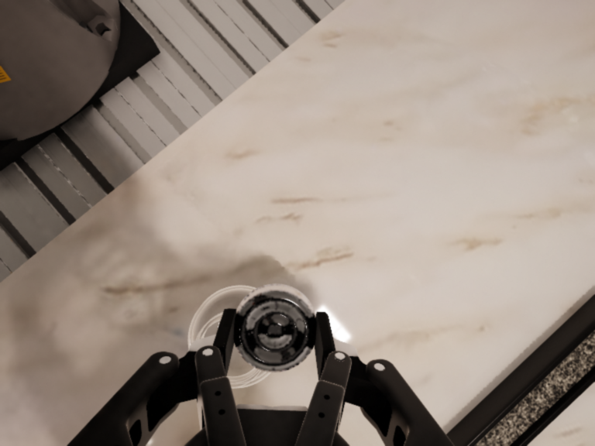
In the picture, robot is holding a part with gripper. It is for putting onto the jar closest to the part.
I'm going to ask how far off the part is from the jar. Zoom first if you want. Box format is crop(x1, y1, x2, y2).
crop(160, 170, 420, 430)
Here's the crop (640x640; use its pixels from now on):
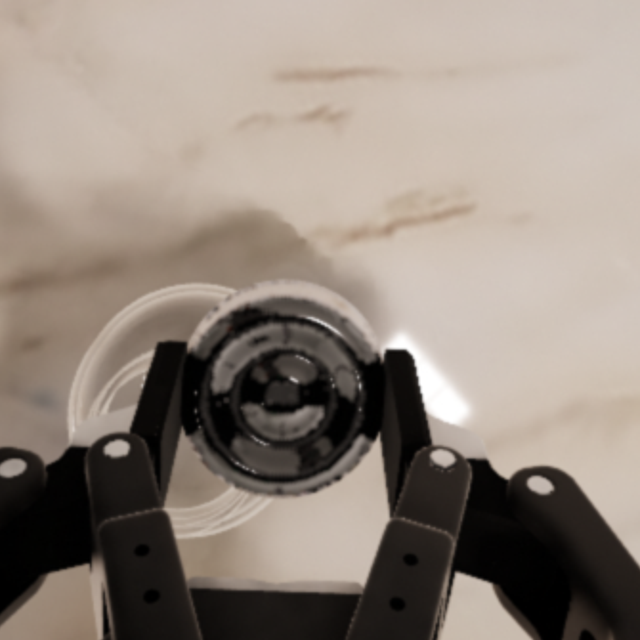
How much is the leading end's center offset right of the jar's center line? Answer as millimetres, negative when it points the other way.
30
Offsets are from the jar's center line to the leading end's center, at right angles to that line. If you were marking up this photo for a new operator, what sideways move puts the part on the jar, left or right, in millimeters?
Left, 30 mm
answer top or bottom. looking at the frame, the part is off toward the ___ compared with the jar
top
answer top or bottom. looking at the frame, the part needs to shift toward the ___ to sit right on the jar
bottom
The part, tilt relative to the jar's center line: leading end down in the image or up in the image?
up
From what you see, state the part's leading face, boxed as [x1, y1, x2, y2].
[182, 279, 383, 476]
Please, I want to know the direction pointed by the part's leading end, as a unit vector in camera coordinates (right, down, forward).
[-0.06, -0.05, 1.00]
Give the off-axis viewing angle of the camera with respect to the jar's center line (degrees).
17 degrees
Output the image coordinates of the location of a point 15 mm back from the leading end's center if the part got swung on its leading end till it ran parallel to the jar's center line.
[283, 391]
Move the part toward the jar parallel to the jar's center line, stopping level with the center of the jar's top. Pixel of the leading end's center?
[284, 372]
